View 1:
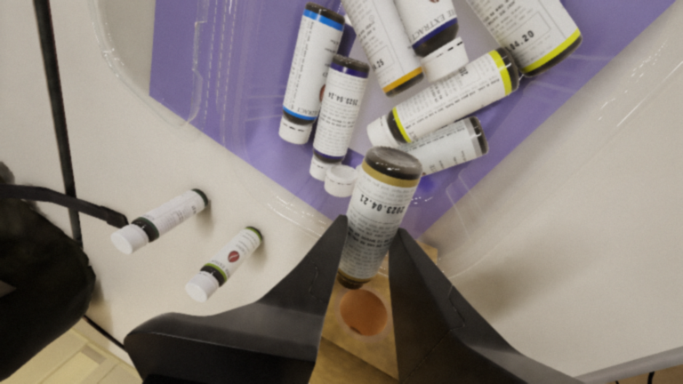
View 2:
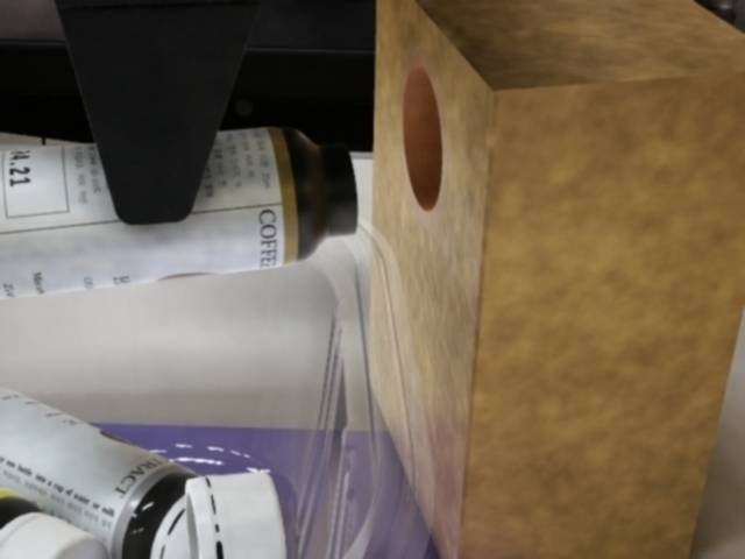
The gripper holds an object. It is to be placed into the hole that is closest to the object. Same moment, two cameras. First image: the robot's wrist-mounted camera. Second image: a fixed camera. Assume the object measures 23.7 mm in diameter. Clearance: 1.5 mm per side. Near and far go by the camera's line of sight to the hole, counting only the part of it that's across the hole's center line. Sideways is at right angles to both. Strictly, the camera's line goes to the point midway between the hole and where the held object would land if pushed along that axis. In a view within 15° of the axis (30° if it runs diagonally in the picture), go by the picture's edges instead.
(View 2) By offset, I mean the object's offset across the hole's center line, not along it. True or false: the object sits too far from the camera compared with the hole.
False
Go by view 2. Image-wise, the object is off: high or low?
Low
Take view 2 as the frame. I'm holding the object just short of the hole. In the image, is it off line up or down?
down
